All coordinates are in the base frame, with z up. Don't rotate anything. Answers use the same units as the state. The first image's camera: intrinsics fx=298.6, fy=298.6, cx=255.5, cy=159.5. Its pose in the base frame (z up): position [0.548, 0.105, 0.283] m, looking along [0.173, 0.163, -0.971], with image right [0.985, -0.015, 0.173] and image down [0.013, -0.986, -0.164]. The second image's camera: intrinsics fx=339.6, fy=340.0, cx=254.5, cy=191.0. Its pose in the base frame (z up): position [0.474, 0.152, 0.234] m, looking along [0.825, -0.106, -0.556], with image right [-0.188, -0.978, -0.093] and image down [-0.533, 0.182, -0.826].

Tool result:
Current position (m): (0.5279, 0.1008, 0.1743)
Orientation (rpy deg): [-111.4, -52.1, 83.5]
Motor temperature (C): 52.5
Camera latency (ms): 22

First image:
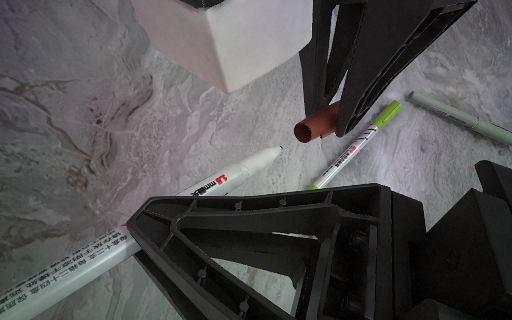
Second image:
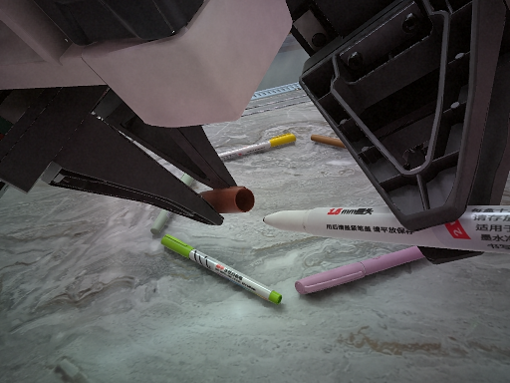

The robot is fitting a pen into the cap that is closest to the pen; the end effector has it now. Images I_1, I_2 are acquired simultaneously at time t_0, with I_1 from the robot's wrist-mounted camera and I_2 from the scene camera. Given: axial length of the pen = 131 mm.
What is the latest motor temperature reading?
52.5 C

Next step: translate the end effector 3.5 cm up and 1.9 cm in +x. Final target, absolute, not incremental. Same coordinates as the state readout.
(0.5469, 0.1008, 0.2093)
